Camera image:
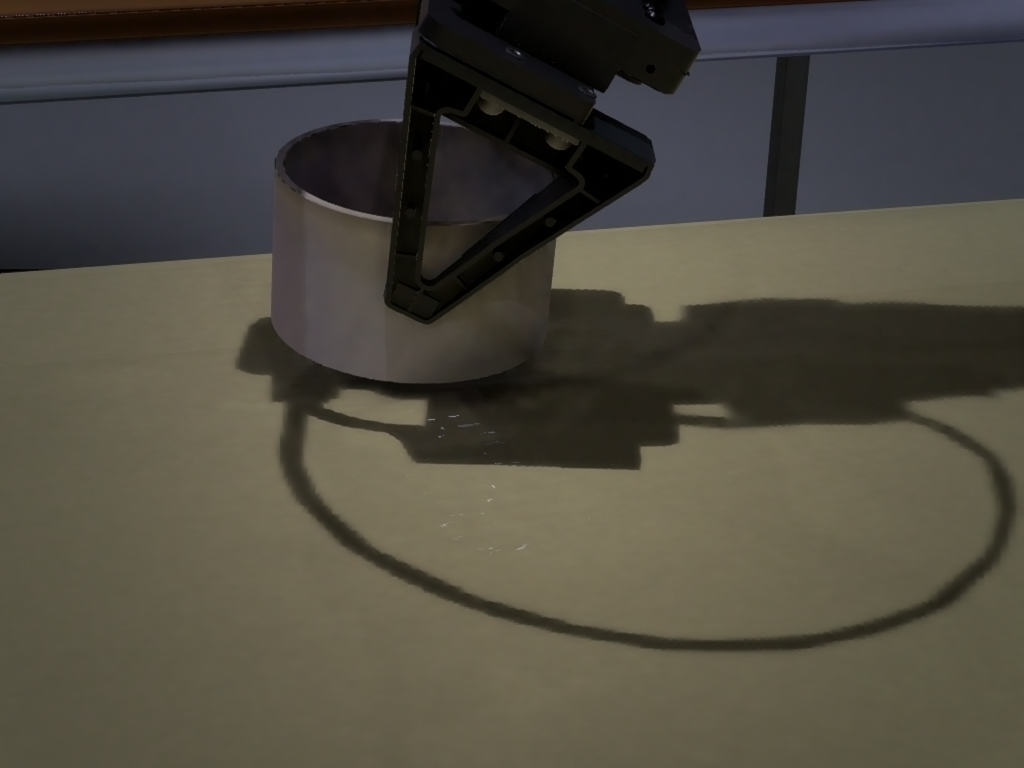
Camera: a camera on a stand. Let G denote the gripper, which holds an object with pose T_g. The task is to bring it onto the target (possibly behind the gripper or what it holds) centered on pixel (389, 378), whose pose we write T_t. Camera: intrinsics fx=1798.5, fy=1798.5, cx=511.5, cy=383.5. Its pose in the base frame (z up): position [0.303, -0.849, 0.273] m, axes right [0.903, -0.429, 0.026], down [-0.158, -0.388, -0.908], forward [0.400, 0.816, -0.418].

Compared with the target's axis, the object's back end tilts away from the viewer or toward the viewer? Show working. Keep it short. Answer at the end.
If it were straight, the object would be seen about 67° from end-on
It's seen about 64° from end-on
Its back end leans 67 - 64 = 3° toward the viewer, so its leading end points away from the viewer
Final answer: Toward
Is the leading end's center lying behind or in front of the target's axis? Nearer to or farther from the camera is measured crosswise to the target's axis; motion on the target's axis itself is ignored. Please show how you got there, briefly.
Leading end at [409, 319], target at [389, 378]
Gap along the axis ≈ 18.3 mm
Pushed straight on, it lands at [409, 375]
Its miss has a component of 3.8 px away from the viewer
Scale that way ≈ 1.38 px/mm
Offset = 3.8 / 1.38 = 2.8 mm
Final answer: Behind
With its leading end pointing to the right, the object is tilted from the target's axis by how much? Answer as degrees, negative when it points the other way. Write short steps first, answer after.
Leading end at [409, 319]
10 mm back along its center line: [411, 288]
If it were straight, that would be at [409, 287]
The difference has a component of 1.8 px to the right
At about 3.39 px/mm, that's 1.8 / 3.39 = 0.5 mm
Its back end leans asin(0.5 / 10) = 3° that way, so its leading end points to the left
Final answer: -3
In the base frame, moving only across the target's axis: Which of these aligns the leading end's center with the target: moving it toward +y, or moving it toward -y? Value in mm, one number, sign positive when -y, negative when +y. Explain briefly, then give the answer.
Move to the right ≈ -6.1 mm, along [0.93, -0.38, 0.00]
Move away from the viewer ≈ -2.8 mm, along [0.38, 0.93, 0.00]
y: -6.1 × -0.38 + -2.8 × 0.93 = -0.3 mm
Final answer: 0.3
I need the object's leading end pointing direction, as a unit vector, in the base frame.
[-0.03, 0.07, -1.00]
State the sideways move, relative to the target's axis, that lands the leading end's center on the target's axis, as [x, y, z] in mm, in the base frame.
[-6.7, -0.3, 0.0]
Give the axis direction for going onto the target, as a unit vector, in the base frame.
[0.00, 0.00, -1.00]
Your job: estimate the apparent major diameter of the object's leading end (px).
276 px
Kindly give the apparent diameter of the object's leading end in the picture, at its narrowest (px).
120 px
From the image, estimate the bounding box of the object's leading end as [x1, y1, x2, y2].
[270, 262, 546, 384]
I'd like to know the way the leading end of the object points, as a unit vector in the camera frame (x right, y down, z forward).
[-0.08, 0.88, 0.46]
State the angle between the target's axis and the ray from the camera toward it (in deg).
65 degrees
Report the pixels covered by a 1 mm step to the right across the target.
3.3
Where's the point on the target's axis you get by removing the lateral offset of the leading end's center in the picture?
[389, 322]
